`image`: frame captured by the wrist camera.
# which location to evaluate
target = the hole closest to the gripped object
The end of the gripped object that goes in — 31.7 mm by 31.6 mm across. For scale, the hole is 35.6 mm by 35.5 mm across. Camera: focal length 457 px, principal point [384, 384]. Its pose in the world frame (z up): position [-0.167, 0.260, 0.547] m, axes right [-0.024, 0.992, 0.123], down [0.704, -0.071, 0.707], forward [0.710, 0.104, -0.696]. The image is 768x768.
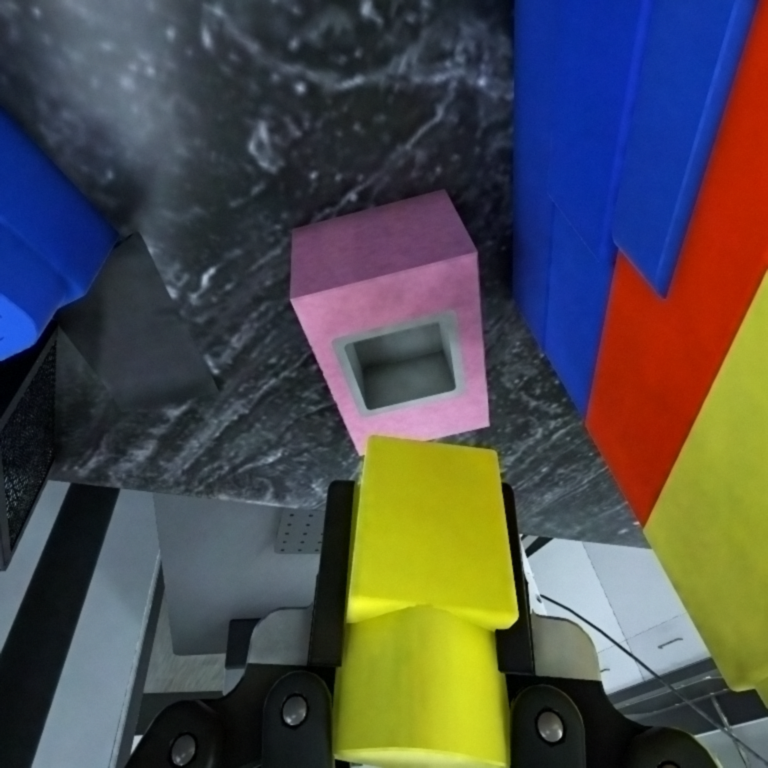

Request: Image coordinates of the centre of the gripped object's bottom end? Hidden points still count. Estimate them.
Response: [422, 477]

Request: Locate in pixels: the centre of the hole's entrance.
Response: [403, 368]

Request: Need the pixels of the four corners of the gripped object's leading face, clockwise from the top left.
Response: [368, 433], [498, 449], [466, 513], [358, 501]

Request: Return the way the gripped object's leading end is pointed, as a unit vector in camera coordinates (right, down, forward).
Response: [0.07, -0.71, 0.70]

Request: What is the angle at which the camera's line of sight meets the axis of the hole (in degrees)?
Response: 44 degrees

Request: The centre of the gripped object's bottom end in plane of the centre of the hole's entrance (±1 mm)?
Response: No

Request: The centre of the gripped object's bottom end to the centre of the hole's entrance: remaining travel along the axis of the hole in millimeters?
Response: 53.2 mm

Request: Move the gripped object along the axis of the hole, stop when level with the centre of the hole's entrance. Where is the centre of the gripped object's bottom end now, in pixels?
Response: [394, 346]

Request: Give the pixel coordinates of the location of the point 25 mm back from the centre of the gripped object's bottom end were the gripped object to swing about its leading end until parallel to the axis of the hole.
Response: [442, 572]

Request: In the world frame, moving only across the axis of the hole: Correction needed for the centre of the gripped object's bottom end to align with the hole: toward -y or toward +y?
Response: +y

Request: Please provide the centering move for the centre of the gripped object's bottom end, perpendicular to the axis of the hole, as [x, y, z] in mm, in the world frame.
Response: [11.0, 3.9, 0.0]

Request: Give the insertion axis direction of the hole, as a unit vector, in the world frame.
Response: [0.00, 0.00, -1.00]

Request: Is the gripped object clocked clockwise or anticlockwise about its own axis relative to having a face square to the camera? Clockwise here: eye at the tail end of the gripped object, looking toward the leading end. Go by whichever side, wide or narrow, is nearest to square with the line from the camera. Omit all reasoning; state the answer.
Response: Clockwise

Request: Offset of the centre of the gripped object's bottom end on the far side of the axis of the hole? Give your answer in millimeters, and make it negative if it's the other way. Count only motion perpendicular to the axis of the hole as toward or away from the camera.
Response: -11.6

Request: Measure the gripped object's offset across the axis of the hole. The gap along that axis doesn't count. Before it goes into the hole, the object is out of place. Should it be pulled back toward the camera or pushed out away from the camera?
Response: Pushed out

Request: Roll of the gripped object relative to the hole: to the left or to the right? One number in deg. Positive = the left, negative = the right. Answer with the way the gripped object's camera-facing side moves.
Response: -19

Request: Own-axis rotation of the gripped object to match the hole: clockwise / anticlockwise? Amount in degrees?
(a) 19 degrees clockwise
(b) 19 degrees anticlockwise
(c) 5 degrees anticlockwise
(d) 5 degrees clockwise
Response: b

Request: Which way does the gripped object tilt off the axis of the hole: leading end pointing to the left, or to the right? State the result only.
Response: Right

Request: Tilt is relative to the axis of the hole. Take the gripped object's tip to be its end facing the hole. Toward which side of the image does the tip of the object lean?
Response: Right

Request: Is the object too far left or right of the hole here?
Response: left

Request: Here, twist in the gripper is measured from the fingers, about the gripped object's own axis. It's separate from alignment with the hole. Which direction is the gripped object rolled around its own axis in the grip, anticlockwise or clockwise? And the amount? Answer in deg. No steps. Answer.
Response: Clockwise, 9 degrees

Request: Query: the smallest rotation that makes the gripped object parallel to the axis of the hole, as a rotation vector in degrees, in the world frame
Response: [-11, 0, 0]
